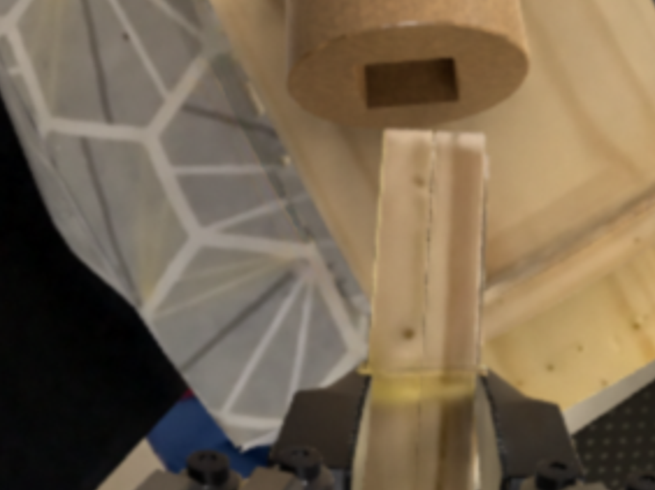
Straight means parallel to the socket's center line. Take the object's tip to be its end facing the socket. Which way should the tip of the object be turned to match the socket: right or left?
Left

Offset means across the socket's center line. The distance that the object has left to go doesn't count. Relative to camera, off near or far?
Near

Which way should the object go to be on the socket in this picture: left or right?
left

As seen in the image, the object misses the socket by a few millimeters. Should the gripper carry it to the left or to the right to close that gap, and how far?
To the left, 5.4 mm
